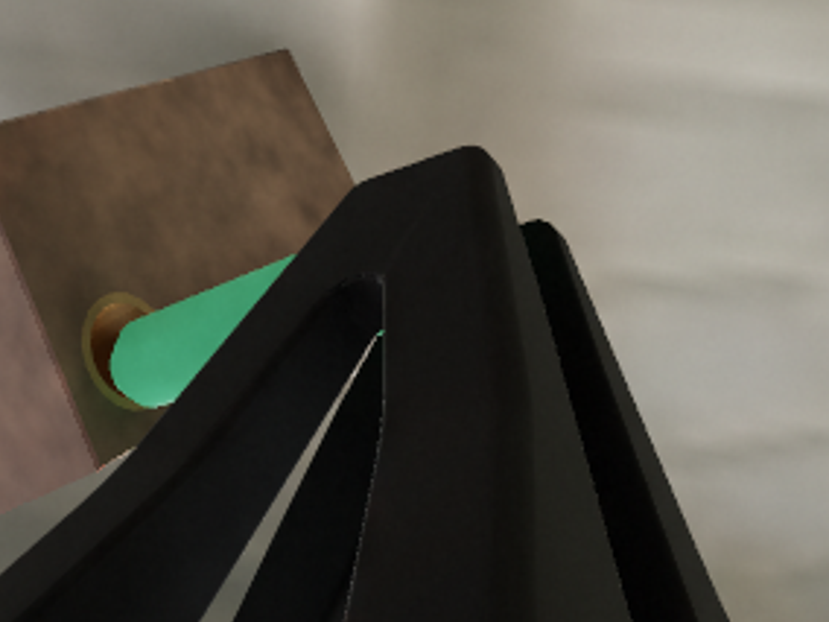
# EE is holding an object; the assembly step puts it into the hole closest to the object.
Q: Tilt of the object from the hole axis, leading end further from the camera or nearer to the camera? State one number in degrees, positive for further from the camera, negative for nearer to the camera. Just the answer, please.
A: -4

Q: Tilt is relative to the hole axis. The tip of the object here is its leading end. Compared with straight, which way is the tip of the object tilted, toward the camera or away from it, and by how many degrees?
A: Toward the camera, 4°

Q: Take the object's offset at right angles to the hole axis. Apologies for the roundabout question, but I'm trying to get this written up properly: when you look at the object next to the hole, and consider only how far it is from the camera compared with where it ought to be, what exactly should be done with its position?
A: Move it farther from the camera

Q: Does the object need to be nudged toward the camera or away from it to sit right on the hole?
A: Away from it

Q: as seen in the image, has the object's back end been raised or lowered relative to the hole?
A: it's been lowered.

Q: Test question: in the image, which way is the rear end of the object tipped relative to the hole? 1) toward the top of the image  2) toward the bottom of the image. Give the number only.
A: 2

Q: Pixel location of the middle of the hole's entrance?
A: [129, 350]

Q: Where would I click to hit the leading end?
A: [128, 369]

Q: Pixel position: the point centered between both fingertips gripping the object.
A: [459, 206]

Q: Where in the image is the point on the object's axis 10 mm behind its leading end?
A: [200, 343]

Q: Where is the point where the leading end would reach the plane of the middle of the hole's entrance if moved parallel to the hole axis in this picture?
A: [121, 372]
